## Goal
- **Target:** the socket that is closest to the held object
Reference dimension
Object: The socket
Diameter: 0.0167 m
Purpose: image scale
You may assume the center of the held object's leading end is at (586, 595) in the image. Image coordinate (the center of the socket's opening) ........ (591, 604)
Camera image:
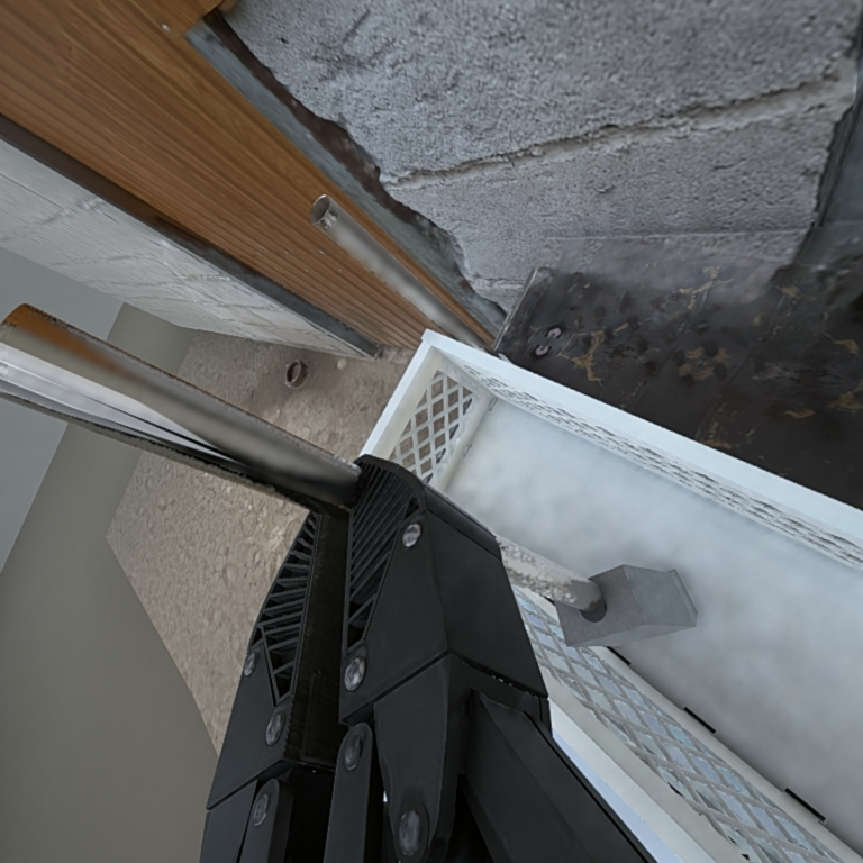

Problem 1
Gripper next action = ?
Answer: Tilt the held object's back end 7° toward the bottom of the picture and 12° to the far side, pivoting on its leading end. Shift the held object 4.6 mm toward the bottom of the picture and 1.1 mm to the near side. Then push it straight in.

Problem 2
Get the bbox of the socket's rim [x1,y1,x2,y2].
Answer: [578, 587, 606, 622]

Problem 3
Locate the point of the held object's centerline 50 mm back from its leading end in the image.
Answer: (541, 575)

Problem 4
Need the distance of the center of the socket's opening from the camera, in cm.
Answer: 24.3 cm

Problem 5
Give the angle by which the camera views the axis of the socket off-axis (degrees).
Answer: 34°

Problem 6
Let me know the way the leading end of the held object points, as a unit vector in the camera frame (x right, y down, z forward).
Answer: [0.65, 0.43, 0.63]

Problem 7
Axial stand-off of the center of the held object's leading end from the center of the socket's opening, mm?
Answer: 2.9 mm

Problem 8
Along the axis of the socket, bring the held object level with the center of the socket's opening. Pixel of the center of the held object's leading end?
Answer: (589, 595)

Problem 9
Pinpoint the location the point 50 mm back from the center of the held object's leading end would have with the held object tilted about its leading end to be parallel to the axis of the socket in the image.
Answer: (521, 588)
